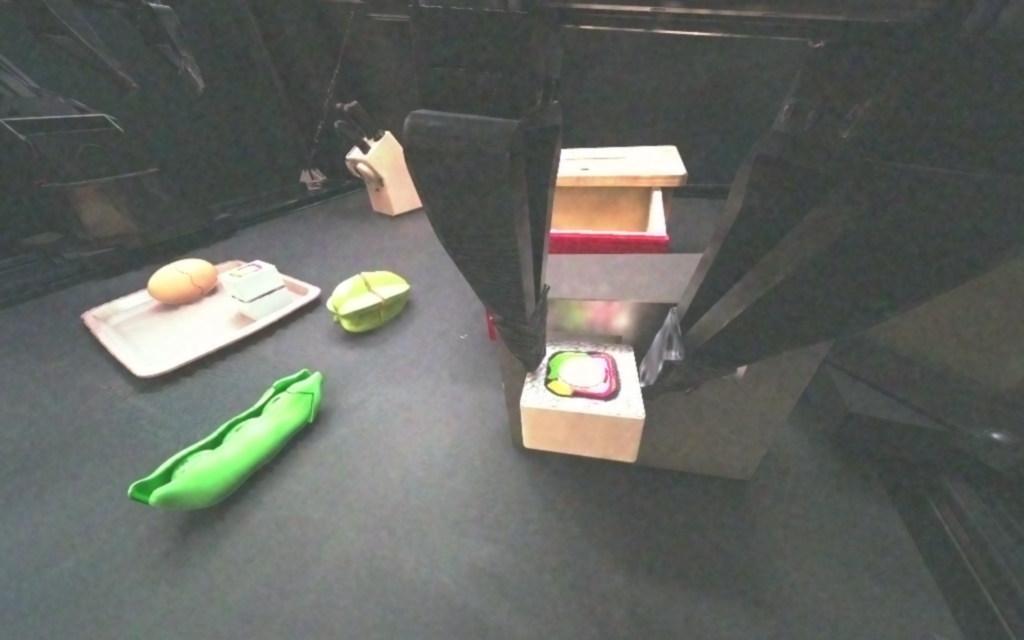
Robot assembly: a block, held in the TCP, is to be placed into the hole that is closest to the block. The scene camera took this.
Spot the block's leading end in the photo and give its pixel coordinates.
[581, 362]

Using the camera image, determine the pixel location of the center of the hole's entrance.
[570, 354]

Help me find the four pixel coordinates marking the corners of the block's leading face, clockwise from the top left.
[536, 338], [632, 344], [626, 385], [537, 377]

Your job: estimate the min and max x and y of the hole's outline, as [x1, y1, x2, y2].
[522, 329, 622, 378]

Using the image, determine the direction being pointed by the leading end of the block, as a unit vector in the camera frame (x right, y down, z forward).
[0.22, -0.52, 0.83]

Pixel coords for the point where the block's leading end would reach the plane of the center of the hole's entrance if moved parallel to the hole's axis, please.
[581, 357]

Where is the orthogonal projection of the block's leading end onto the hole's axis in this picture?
[570, 358]

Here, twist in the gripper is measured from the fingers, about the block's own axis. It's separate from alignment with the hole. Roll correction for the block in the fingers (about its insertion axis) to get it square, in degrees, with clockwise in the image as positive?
9°

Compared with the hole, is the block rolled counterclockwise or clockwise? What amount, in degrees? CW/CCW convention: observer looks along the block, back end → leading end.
1° clockwise

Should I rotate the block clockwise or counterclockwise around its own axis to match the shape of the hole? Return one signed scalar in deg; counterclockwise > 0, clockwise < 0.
1

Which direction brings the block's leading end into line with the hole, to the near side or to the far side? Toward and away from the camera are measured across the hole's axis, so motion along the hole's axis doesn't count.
near side

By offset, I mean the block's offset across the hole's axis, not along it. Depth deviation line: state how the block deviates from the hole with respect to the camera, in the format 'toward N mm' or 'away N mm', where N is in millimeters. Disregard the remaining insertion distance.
away 1 mm

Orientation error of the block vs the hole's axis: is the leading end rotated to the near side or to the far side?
far side

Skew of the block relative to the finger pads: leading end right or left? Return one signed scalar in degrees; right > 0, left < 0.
-4

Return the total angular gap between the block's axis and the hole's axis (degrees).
4
